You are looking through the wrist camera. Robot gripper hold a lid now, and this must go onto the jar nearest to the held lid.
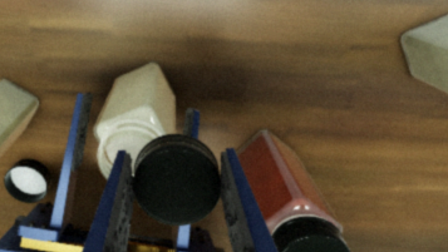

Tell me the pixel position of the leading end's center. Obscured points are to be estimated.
(176, 172)
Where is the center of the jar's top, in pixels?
(130, 163)
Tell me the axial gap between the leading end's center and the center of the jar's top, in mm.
10.5
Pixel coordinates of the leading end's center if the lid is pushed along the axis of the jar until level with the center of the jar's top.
(175, 159)
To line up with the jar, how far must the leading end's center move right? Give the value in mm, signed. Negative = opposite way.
-23.5
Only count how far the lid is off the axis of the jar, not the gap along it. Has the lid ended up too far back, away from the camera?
No
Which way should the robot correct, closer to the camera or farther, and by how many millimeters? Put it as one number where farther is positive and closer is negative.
+5.4 mm
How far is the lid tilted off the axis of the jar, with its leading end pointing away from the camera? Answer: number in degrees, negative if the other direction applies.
7
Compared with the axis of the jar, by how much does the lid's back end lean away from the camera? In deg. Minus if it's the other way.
-7
